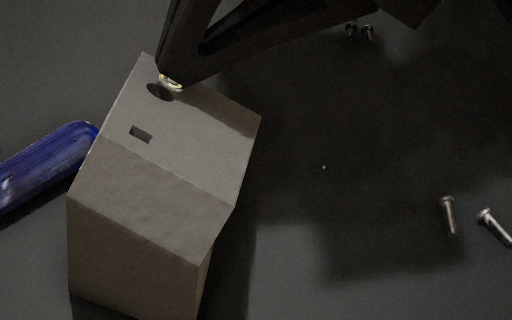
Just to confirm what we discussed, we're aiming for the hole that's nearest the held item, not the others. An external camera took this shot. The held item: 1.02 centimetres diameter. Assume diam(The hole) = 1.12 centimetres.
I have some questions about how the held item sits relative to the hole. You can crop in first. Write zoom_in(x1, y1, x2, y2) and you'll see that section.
zoom_in(120, 40, 220, 140)
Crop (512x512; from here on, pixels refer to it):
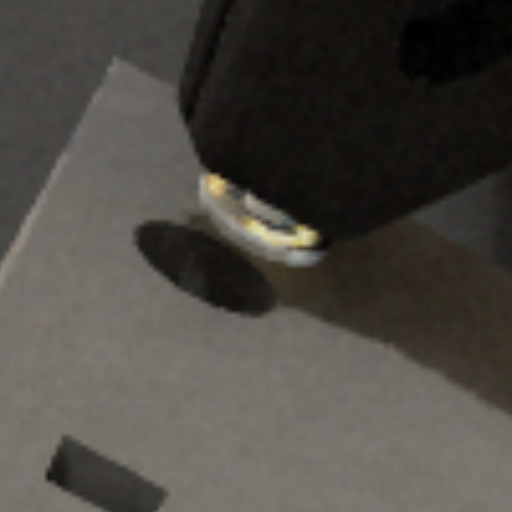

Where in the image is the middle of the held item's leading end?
[254, 233]

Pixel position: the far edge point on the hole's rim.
[221, 241]

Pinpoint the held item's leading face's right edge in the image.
[319, 270]

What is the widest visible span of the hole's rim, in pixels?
163 px

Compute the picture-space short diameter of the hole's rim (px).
61 px

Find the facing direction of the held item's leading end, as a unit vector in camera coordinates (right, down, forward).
[-0.47, 0.79, 0.39]

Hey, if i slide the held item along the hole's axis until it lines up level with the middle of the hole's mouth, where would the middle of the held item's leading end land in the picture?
[238, 261]

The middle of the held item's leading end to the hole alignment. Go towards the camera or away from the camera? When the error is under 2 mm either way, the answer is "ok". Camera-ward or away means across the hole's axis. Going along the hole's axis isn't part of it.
Towards

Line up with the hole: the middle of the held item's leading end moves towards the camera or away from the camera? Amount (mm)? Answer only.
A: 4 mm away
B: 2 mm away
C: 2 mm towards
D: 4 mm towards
D

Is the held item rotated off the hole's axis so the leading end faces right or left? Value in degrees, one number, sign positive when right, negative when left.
0
